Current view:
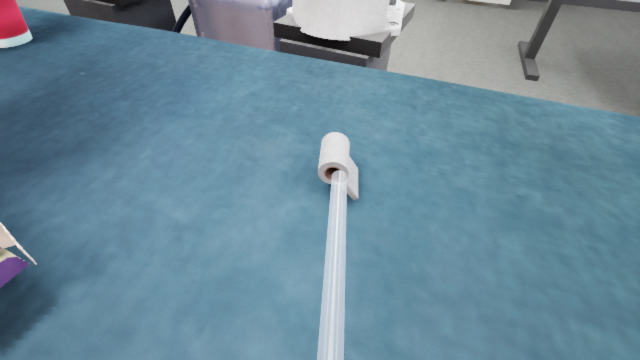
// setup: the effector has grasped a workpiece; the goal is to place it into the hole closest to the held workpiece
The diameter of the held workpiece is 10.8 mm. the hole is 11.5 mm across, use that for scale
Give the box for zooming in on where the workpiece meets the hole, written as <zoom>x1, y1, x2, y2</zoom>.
<zoom>280, 120, 380, 220</zoom>
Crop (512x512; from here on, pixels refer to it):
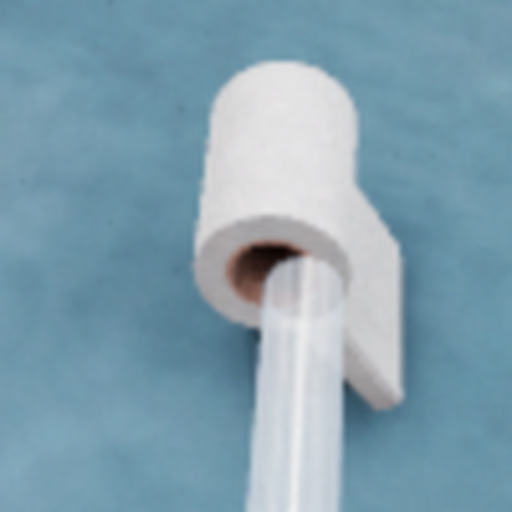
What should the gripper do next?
Tilt the workpiece's tail end 6° further from the camera, pivoting on its leading end. Move the workpiece 5 mm to the left. Then guide it straight in.
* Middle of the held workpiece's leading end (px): (304, 289)
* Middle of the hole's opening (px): (272, 274)
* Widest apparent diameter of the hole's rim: 83 px
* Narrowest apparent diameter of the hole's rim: 60 px
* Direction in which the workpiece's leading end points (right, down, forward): [0.08, -0.62, 0.78]
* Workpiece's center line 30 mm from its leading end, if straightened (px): (295, 453)
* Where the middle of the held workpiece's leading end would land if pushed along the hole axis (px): (304, 278)
